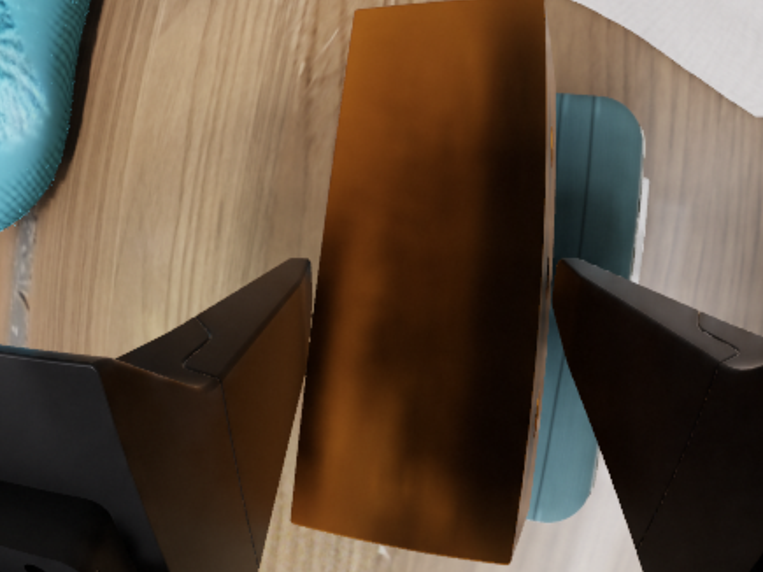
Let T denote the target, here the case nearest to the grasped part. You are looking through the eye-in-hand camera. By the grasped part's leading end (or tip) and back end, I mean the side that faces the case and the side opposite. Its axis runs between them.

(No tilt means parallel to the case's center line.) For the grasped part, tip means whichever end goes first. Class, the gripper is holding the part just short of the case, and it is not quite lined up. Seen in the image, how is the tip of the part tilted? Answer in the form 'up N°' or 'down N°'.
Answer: down 10°

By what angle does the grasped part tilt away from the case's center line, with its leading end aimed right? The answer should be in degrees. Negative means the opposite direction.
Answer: -1

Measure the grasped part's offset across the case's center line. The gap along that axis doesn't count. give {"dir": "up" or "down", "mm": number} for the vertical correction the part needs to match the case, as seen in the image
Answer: {"dir": "down", "mm": 5.0}

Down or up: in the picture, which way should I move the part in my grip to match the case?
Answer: down

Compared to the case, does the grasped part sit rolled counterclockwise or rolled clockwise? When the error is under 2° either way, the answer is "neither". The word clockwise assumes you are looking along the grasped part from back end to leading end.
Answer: Counterclockwise

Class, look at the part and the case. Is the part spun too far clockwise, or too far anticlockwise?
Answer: anticlockwise

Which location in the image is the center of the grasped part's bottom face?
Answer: (466, 284)

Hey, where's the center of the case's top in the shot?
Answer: (471, 302)

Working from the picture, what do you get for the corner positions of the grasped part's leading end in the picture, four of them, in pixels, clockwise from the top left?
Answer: (406, 87), (555, 83), (529, 510), (363, 486)

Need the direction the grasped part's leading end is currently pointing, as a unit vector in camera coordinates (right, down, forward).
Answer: [0.33, 0.26, 0.91]

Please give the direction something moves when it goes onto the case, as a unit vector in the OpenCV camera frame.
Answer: [0.36, 0.09, 0.93]

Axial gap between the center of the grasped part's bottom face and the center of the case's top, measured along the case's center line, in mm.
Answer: Can't tell exactly when looking along the axis: about 5 to 20 mm. A side view would help.

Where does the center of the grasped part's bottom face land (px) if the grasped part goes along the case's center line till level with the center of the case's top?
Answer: (474, 282)
